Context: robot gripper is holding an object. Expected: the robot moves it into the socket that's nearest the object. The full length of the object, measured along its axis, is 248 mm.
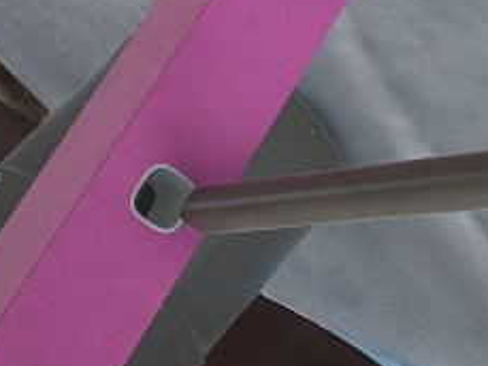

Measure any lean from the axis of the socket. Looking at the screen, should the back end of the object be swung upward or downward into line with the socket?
downward
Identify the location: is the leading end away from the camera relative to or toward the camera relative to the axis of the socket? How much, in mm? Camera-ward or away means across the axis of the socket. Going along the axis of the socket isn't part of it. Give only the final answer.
away, 3.9 mm
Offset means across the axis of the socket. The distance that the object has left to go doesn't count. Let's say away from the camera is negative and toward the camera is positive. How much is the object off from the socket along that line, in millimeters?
-3.9 mm
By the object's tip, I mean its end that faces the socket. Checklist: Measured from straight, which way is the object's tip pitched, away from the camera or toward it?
The tip is pitched 8.4° toward the camera.
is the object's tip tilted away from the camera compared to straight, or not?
no
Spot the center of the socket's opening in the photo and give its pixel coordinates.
(163, 198)
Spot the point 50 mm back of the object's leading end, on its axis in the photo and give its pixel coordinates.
(401, 189)
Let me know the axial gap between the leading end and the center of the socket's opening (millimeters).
3.4 mm
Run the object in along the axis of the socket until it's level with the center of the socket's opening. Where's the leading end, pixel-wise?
(190, 211)
